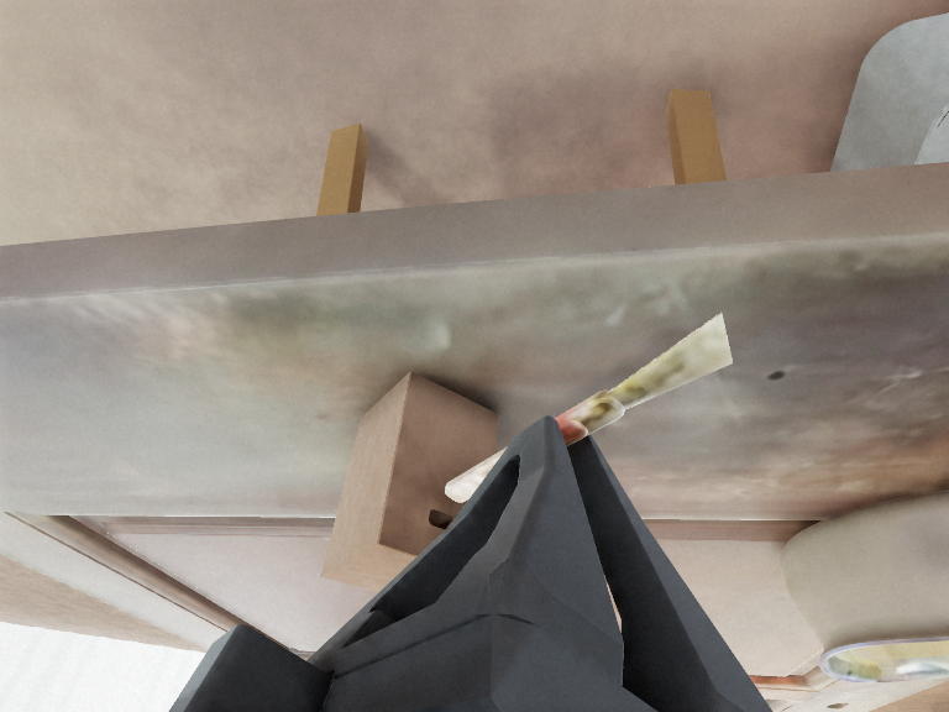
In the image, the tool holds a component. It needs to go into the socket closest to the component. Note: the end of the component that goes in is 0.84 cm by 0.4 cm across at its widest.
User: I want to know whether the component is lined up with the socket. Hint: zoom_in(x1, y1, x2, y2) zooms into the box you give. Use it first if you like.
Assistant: zoom_in(400, 440, 530, 570)
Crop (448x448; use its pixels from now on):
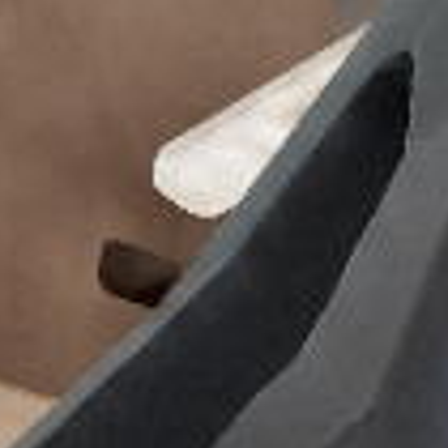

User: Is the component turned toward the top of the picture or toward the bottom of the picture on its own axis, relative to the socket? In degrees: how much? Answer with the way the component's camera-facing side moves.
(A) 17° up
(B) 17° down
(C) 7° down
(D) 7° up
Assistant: A

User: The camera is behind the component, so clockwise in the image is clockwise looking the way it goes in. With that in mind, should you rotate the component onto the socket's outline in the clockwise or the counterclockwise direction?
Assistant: Rotate it in the counterclockwise direction.

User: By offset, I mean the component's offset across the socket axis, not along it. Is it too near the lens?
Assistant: No

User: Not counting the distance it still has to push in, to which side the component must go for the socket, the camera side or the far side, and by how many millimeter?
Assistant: To the camera side, 3 mm.

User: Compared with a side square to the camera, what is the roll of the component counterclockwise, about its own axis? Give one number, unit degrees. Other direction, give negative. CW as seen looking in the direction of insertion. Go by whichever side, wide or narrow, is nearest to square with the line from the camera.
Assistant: +31

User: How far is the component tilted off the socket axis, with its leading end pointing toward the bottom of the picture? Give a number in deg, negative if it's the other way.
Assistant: -1
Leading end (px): (176, 187)
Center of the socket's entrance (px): (141, 277)
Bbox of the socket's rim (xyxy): [98, 239, 183, 314]
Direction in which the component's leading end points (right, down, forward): [-0.58, 0.49, 0.66]
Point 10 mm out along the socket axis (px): (198, 246)
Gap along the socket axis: 8 mm
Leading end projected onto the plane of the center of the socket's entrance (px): (132, 213)
